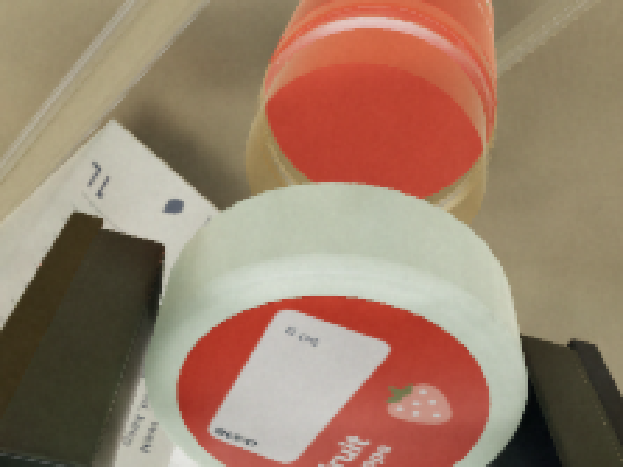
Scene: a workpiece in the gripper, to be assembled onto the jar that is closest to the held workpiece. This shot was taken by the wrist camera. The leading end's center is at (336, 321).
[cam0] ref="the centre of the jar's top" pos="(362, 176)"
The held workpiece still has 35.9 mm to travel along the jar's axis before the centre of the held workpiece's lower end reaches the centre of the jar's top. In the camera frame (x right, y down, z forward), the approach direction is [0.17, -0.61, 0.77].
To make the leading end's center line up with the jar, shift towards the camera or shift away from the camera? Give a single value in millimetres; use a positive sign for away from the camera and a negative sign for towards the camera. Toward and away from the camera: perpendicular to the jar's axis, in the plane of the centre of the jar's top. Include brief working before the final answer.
Leading end at (336, 321), jar at (362, 176)
Gap along the axis ≈ 35.9 mm
Pushed straight on, it lands at (361, 195)
Its miss has a component of 18.5 px away from the camera
Scale that way ≈ 4.2 px/mm
Offset = 18.5 / 4.2 = 4.4 mm
=> -4.4
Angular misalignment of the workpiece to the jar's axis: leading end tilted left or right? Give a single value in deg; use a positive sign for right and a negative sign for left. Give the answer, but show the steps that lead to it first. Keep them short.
Leading end at (336, 321)
10 mm back along its center line: (334, 368)
If it were straight, that would be at (327, 367)
The difference has a component of 7.1 px right
At about 6.64 px/mm, that's 7.1 / 6.64 = 1.1 mm
Its tail end leans asin(1.1 / 10) = 6° that way, so its leading end points left
=> -6
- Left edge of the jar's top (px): (243, 153)
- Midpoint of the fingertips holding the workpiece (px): (327, 303)
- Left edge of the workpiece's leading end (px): (166, 299)
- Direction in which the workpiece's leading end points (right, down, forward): [0.06, -0.63, 0.78]
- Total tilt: 6°
